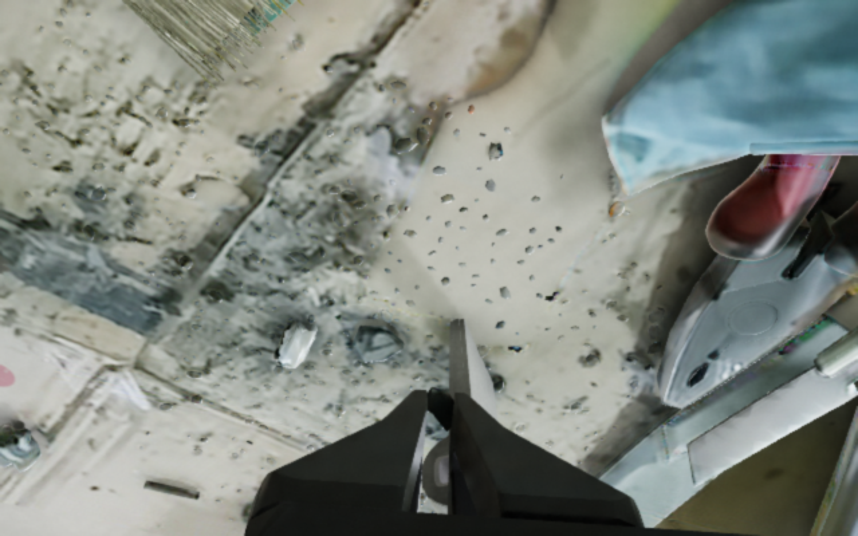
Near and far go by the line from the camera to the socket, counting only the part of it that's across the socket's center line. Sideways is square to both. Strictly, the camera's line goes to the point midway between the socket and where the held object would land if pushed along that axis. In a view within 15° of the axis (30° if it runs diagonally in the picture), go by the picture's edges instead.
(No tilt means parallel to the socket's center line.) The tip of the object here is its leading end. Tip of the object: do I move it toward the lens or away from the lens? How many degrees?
Away from the lens, 9°

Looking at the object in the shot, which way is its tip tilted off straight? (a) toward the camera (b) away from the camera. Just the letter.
a

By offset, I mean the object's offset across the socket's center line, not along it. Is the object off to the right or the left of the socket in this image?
The right

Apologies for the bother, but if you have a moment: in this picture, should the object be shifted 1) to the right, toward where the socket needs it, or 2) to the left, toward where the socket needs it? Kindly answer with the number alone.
2

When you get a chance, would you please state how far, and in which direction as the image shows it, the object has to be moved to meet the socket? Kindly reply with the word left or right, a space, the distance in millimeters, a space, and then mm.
left 1.8 mm
